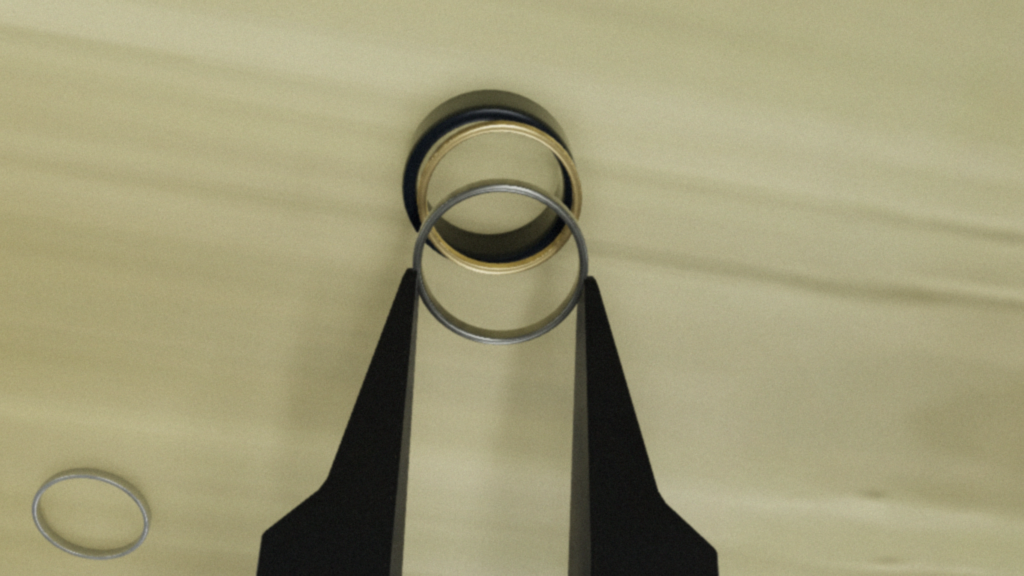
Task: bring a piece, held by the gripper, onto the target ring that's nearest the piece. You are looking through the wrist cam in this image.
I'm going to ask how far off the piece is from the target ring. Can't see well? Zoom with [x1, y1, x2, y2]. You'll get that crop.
[380, 70, 700, 390]
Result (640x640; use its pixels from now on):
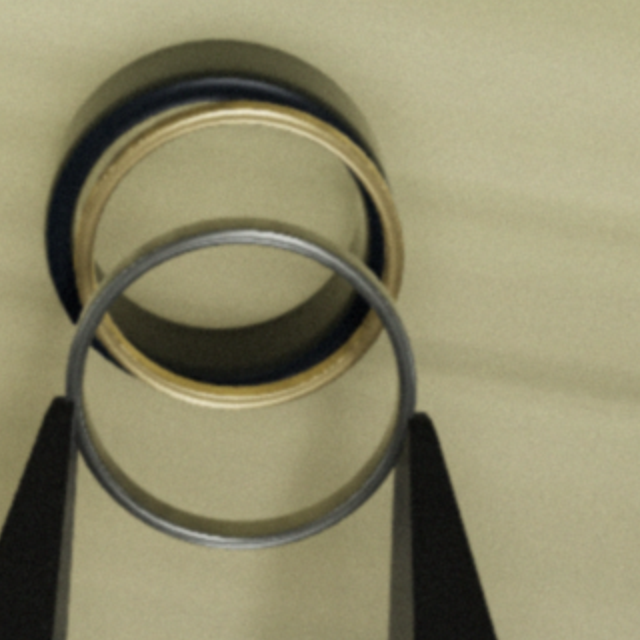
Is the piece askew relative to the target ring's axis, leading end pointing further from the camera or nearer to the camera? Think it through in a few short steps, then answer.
Leading end at (241, 380)
10 mm back along its center line: (240, 450)
If it were straight, that would be at (245, 463)
The difference has a component of 12.3 px nearer to the camera
At about 15.5 px/mm, that's 12.3 / 15.5 = 0.8 mm
Its tail end leans asin(0.8 / 10) = 5° that way, so its leading end points further from the camera
Final answer: Further
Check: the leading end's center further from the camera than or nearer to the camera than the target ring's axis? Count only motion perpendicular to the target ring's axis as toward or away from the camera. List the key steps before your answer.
Leading end at (241, 380), target ring at (240, 266)
Gap along the axis ≈ 10.5 mm
Pushed straight on, it lands at (237, 305)
Its miss has a component of 38.8 px further from the camera
Scale that way ≈ 14.01 px/mm
Offset = 38.8 / 14.01 = 2.8 mm
Final answer: Further
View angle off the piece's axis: 23°
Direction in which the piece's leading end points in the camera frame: [-0.01, -0.42, 0.91]
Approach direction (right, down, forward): [-0.03, -0.49, 0.87]
